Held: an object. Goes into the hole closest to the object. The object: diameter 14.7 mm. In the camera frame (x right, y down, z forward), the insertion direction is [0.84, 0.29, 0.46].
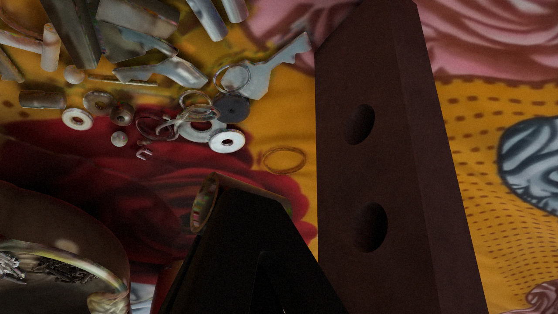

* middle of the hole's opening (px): [367, 226]
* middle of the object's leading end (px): [275, 224]
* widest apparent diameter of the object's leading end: 59 px
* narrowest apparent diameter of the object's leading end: 29 px
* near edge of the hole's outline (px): [387, 231]
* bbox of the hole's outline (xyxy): [349, 201, 387, 252]
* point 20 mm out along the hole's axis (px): [316, 212]
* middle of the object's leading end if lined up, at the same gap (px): [275, 200]
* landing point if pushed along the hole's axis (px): [370, 247]
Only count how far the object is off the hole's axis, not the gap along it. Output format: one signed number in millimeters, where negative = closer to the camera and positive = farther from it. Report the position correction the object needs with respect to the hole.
3.2
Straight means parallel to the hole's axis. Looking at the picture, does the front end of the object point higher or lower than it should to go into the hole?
lower
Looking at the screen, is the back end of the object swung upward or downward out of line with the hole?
upward
